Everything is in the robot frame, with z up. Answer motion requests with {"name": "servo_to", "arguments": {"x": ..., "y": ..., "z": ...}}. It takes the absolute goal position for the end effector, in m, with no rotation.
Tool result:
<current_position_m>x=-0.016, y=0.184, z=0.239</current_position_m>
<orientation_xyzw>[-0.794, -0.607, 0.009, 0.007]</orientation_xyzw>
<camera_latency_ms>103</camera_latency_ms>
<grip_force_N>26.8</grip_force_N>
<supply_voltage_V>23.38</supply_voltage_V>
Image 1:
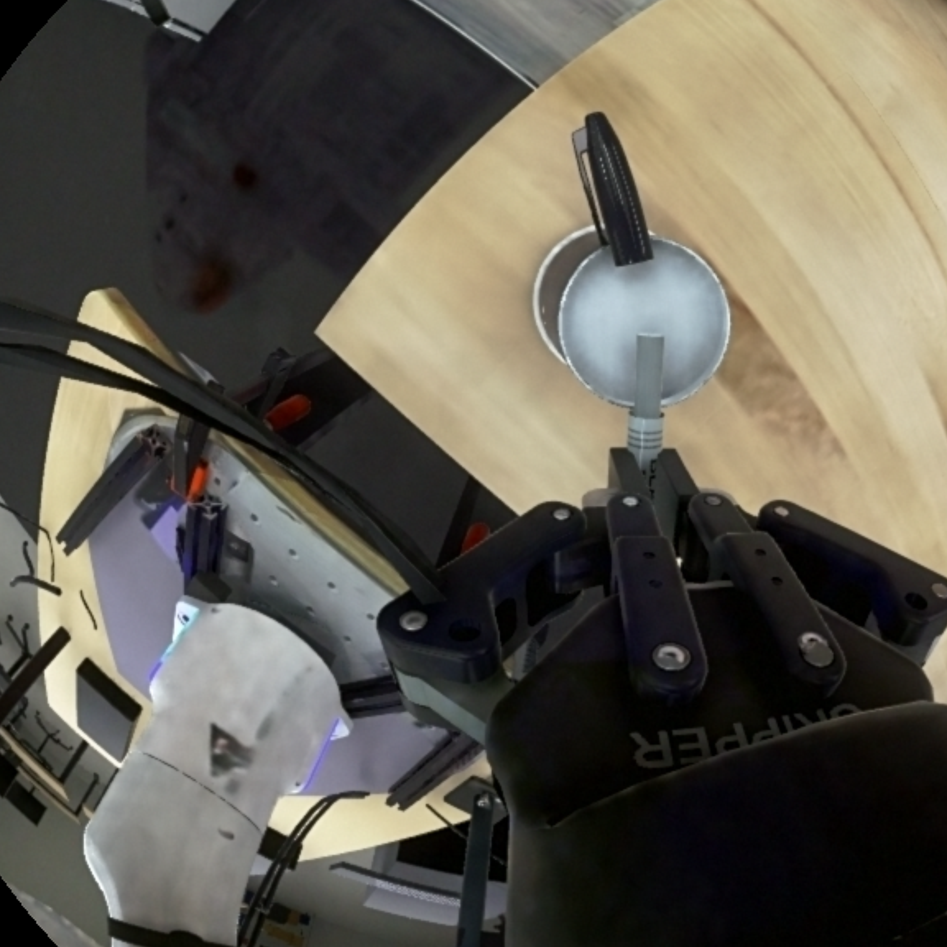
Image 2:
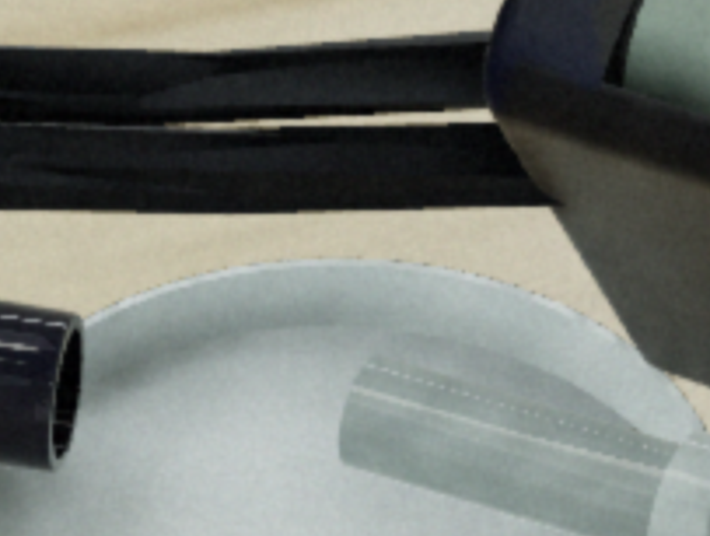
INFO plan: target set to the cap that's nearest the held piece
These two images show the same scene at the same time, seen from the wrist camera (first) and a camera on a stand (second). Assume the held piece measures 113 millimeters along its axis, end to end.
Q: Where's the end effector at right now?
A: x=-0.016, y=0.184, z=0.239
